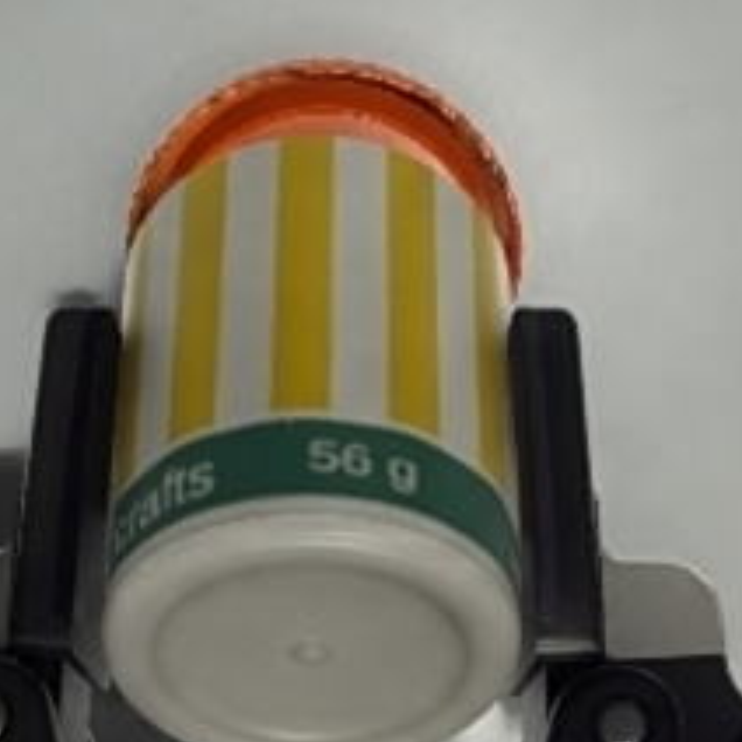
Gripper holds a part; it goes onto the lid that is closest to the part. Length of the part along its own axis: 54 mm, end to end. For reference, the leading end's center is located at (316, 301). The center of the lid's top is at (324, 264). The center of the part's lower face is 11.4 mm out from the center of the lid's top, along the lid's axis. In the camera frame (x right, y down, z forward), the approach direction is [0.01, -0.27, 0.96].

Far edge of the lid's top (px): (320, 408)
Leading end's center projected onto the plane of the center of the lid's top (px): (318, 265)
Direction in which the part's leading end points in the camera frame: [0.01, -0.48, 0.87]
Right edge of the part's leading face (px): (507, 304)
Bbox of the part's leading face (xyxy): [125, 135, 507, 440]
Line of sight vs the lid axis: 23 degrees
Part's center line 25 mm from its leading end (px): (314, 445)
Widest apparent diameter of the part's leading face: 382 px
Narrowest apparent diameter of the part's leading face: 304 px

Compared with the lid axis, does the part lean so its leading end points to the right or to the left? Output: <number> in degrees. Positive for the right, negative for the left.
0

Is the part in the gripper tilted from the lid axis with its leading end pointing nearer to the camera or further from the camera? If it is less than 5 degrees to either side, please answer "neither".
Nearer

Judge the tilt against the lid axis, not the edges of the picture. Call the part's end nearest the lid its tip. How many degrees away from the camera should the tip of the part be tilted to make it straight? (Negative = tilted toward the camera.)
13°
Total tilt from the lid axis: 13 degrees
